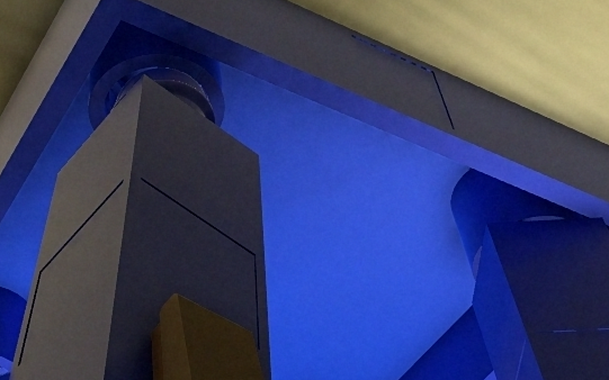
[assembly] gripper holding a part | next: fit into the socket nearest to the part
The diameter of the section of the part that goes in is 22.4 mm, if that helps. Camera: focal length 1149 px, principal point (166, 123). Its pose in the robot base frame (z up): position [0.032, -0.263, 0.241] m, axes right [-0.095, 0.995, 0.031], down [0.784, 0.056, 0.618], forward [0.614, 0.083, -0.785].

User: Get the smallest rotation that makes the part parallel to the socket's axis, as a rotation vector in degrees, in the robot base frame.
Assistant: [-5, 9, 0]
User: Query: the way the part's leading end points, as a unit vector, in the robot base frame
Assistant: [0.15, 0.09, -0.98]
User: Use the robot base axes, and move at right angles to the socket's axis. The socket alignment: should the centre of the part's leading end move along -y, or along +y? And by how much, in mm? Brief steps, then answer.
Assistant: Move right ≈ -1.3 mm, along [-0.13, 0.99, 0.00]
Move farther from the camera ≈ 5.7 mm, along [0.99, 0.13, 0.00]
y: -1.3 × 0.99 + 5.7 × 0.13 = -0.5 mm
Final answer: 0.5 mm -y
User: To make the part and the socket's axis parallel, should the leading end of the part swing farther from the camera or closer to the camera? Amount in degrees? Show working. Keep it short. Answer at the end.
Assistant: Leading end at (162, 106)
50 mm back along its center line: (150, 233)
If it were straight, that would be at (169, 266)
The difference has a component of 30.7 px closer to the camera
At about 3.82 px/mm, that's 30.7 / 3.82 = 8.0 mm
Its rear end leans asin(8.0 / 50) = 9° that way, so its leading end points farther from the camera
Final answer: 9° closer
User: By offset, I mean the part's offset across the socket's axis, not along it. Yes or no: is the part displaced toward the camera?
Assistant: Yes
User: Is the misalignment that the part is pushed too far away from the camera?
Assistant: No
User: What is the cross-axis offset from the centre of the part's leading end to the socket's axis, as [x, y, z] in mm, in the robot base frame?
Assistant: [5.9, -0.6, 0.0]
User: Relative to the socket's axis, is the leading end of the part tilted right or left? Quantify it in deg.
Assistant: 4° right
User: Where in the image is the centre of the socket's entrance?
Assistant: (156, 110)
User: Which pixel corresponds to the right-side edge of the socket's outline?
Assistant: (210, 107)
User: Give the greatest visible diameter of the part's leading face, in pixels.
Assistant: 92
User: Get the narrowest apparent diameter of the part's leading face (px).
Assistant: 79
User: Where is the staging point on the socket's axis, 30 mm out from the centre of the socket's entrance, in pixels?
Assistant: (160, 196)
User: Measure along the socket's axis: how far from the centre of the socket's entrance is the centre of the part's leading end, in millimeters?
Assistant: 6.1 mm
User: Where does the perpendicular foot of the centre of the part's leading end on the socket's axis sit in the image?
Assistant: (157, 126)
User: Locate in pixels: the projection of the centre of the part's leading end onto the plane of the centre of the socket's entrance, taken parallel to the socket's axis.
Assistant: (161, 90)
